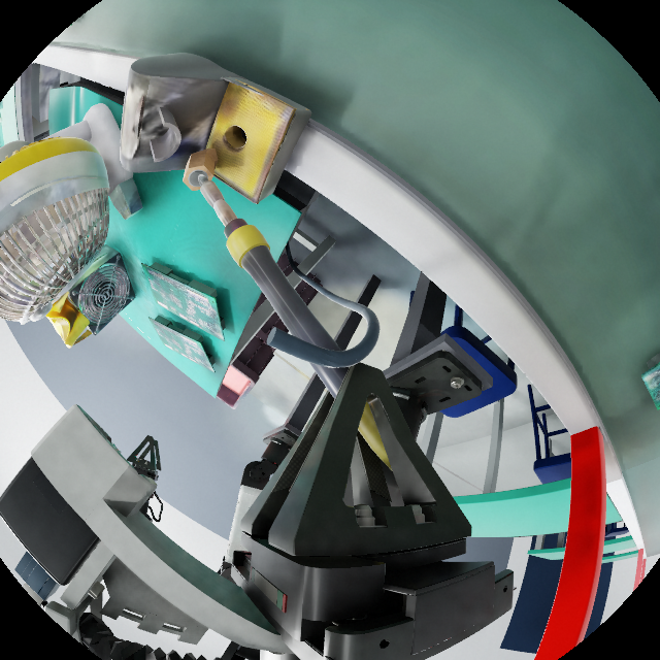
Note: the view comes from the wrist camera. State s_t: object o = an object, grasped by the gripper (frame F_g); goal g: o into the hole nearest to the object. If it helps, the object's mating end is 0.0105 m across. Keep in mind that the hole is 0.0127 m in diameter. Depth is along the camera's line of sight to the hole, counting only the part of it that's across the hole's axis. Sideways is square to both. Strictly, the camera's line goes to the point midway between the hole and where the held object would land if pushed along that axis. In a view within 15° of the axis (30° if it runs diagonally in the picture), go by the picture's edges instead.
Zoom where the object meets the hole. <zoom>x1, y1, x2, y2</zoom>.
<zoom>140, 140, 250, 250</zoom>
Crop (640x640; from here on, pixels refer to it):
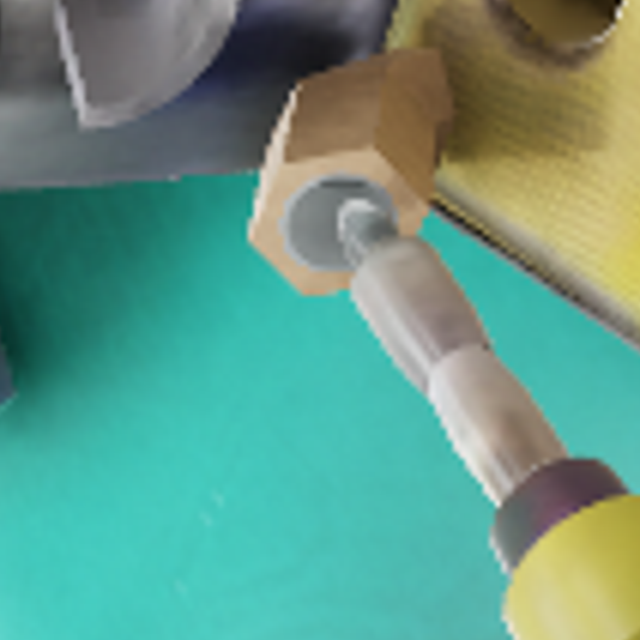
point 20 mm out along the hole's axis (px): (328, 311)

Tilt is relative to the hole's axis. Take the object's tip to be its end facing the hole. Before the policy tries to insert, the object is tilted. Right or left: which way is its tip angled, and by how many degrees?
Left, 22 degrees

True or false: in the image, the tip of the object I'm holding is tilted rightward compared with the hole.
False
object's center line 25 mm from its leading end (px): (422, 316)
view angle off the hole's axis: 29°
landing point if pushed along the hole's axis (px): (349, 201)

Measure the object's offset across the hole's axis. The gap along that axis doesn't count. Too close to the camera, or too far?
Too close.

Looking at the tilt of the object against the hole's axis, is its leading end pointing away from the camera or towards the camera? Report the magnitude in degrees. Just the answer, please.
2° towards

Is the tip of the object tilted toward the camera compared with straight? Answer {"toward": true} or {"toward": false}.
{"toward": true}
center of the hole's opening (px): (338, 224)
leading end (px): (349, 206)
